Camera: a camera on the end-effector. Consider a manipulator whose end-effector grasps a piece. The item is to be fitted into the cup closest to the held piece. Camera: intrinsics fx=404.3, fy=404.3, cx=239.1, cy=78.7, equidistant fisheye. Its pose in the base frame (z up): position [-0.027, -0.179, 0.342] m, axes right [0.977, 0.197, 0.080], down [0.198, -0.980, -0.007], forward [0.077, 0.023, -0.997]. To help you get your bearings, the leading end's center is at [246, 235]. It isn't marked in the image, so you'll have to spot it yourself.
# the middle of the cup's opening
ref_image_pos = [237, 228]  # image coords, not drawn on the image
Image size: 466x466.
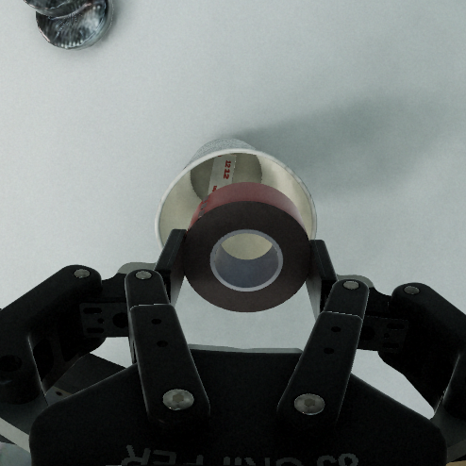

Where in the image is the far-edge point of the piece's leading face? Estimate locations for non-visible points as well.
[258, 282]

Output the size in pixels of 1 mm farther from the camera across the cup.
1.7

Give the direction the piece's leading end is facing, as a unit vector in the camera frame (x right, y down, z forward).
[0.02, -0.05, 1.00]

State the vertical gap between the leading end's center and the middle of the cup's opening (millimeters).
32

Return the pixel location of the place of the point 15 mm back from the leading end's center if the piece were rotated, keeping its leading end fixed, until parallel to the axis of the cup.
[249, 247]

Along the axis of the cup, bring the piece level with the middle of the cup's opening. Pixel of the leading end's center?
[240, 213]

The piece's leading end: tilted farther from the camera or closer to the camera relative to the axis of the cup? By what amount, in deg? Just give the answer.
2 deg closer

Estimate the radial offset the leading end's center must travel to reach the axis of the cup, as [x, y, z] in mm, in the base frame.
[-0.1, -8.5, 0.0]

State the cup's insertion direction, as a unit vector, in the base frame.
[0.00, 0.00, -1.00]

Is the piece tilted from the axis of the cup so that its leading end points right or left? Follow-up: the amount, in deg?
7 deg right

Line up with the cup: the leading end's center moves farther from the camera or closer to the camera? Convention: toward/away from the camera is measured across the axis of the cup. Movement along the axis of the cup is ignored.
Farther

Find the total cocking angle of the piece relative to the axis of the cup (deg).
7
